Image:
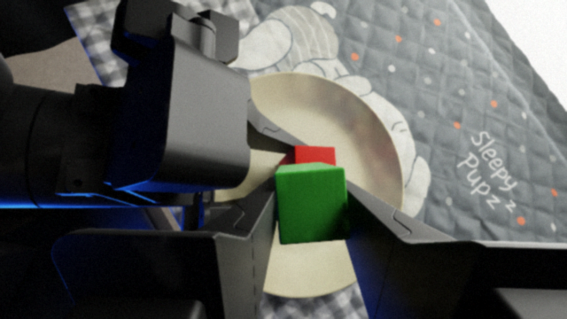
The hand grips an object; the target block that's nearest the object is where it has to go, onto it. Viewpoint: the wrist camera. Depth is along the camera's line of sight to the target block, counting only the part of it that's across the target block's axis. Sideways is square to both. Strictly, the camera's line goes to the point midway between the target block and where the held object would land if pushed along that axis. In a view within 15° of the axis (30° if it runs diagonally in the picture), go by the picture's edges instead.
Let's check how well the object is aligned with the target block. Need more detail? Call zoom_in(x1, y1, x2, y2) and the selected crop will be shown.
zoom_in(240, 120, 410, 290)
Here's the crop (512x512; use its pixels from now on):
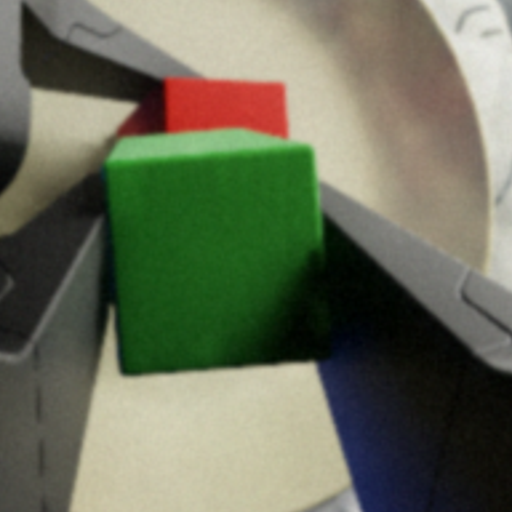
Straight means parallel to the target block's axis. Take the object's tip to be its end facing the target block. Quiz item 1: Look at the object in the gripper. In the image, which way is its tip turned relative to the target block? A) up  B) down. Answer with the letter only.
A
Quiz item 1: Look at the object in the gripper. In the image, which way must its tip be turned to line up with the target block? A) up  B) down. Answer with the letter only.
B
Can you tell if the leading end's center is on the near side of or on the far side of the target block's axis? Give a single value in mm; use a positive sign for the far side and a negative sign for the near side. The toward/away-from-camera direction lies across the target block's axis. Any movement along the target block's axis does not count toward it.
-17.6
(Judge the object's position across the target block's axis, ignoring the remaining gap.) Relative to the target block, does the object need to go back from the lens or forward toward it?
Back from the lens, 17.6 mm.
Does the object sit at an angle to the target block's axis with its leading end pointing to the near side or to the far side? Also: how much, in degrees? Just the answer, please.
Far side, 17 degrees
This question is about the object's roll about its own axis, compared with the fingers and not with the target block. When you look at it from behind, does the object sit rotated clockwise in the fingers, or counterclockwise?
counterclockwise
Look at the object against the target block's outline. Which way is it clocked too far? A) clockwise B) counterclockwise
B
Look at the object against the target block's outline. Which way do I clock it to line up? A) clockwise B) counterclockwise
A
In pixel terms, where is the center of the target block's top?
(229, 142)
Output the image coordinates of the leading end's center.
(185, 195)
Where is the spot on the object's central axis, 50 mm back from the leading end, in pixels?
(204, 236)
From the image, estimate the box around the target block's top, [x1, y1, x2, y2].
[162, 75, 296, 210]
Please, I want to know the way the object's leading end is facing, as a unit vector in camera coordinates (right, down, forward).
[0.02, -0.02, 1.00]
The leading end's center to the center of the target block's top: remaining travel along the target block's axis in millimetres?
6.1 mm
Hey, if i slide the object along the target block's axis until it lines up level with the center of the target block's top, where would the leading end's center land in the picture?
(177, 198)
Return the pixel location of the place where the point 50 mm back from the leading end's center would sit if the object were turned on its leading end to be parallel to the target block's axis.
(271, 160)
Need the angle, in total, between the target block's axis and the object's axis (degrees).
18 degrees
